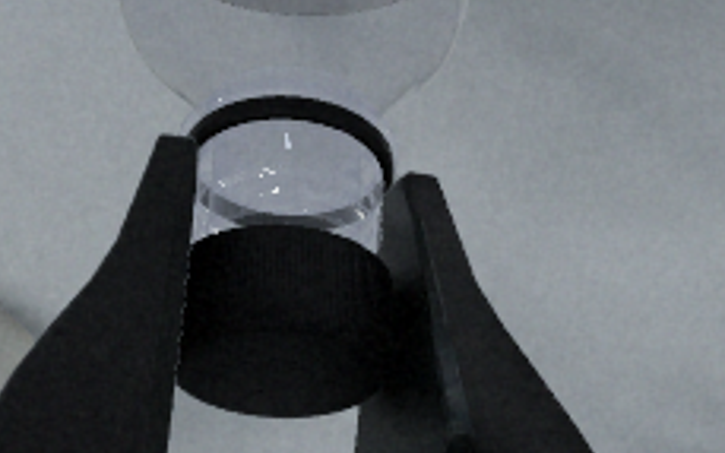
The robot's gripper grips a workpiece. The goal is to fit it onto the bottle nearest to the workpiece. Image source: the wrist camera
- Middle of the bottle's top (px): (283, 256)
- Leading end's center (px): (282, 283)
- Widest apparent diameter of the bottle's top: 179 px
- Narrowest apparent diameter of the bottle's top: 92 px
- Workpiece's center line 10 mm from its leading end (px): (278, 348)
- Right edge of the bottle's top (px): (372, 261)
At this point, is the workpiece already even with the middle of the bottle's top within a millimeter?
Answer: No
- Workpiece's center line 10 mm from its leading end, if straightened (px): (278, 349)
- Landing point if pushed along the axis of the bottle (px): (283, 249)
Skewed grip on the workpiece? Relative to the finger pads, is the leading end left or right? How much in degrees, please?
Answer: 0 degrees
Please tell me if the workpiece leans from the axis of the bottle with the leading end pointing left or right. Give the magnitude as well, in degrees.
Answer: 0 degrees
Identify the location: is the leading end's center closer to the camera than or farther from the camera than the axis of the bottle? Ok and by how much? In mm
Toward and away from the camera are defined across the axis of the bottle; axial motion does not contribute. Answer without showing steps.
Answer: 1.9 mm closer
